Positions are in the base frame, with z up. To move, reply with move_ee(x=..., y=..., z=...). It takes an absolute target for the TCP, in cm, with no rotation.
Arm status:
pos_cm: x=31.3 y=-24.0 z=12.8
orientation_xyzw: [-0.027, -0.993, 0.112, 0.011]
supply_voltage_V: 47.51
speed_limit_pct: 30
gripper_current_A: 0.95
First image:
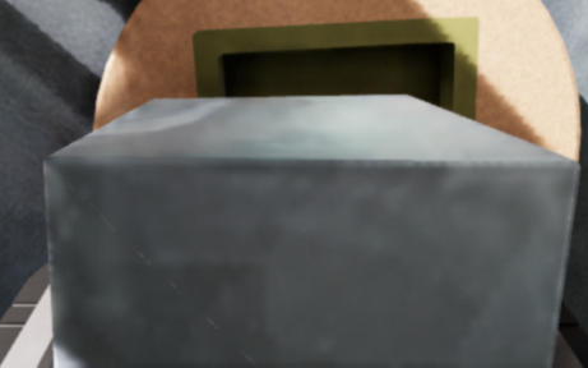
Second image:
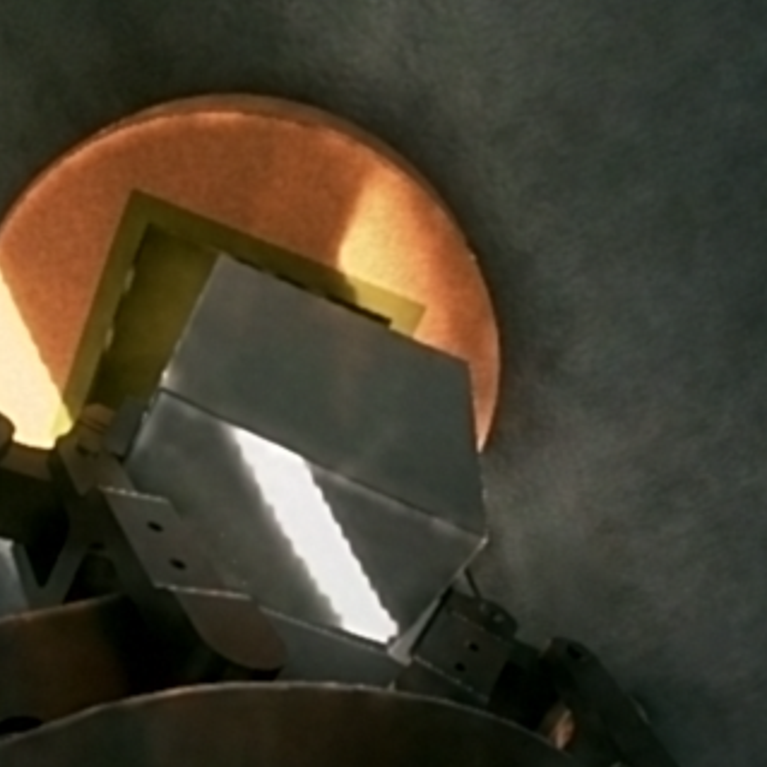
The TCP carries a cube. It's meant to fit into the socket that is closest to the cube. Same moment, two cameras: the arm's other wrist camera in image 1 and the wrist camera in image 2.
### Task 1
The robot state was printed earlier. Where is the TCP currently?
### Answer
x=31.3 y=-24.0 z=12.8

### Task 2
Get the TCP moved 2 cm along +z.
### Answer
move_ee(x=31.3, y=-24.0, z=14.8)
